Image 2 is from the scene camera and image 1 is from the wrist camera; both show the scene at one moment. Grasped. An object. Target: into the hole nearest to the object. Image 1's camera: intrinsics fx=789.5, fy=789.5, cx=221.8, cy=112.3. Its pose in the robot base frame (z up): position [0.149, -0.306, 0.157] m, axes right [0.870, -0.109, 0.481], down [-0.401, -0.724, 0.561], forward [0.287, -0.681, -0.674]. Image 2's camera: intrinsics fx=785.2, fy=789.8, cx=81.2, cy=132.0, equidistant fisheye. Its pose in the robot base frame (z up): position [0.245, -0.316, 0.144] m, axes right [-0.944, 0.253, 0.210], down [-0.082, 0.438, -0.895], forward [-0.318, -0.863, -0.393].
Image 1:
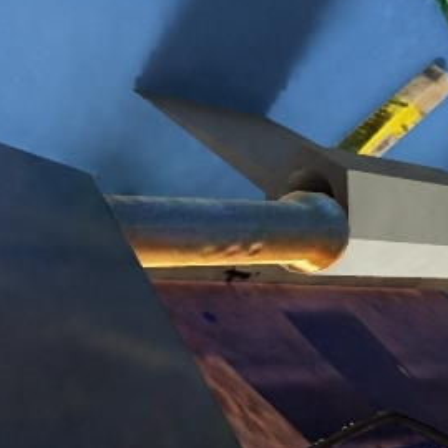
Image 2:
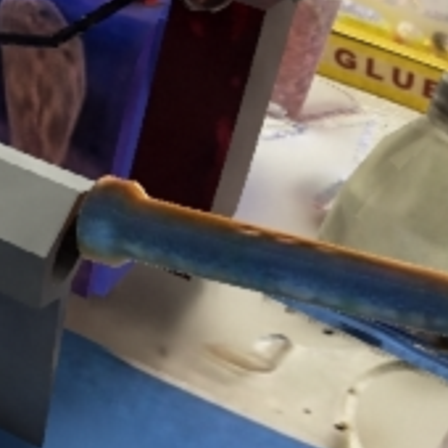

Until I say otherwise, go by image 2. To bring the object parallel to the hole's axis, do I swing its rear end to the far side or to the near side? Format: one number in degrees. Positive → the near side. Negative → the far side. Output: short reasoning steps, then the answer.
If it were straight, the object would be seen about 75° from end-on
It's seen about 64° from end-on
Its rear end leans 75 - 64 = 11° to the near side, so its leading end points to the far side
So: -11
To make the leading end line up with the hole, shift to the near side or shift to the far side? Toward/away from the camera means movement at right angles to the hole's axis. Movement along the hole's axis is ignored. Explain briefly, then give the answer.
Image 2: leading end at (92, 216), hole at (72, 246)
Image 1: leading end at (316, 232), hole at (304, 207)
Let g be the gap along the axis, d the offset away from image 2's camera, and s the offset downward in image 2
s ≈ -6.3 mm
In image 2 it looks 1.2 mm out along the axis: 0.97 g + 0.26 d + 0.01 s = 1.2
In image 1 it looks -2.7 mm out along the axis: 0.67 g + 0.68 d + 0.3 s = -2.7
Solving: g = 2.2 mm, d = -3.4 mm
So: far side
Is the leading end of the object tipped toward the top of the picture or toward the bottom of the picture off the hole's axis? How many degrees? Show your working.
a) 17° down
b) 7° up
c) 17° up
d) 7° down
Leading end at (92, 216)
50 mm back along its center line: (376, 288)
If it were straight, that would be at (363, 325)
The difference has a component of 36.7 px toward the top of the picture
At about 6.33 px/mm, that's 36.7 / 6.33 = 5.8 mm
Its rear end leans asin(5.8 / 50) = 7° that way, so its leading end points toward the bottom of the picture
So: d
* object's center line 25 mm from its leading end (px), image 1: (245, 231)
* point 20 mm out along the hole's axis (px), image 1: (230, 199)
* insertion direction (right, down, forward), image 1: [0.74, 0.15, 0.65]
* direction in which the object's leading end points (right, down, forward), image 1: [0.57, 0.13, 0.81]
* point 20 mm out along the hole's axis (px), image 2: (174, 290)
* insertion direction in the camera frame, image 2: [-0.89, -0.34, 0.30]
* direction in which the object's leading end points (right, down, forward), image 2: [-0.86, -0.18, 0.47]
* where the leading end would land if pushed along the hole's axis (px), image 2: (80, 211)
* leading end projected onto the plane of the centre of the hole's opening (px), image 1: (324, 232)
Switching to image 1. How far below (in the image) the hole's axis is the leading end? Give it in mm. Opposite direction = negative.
4.5
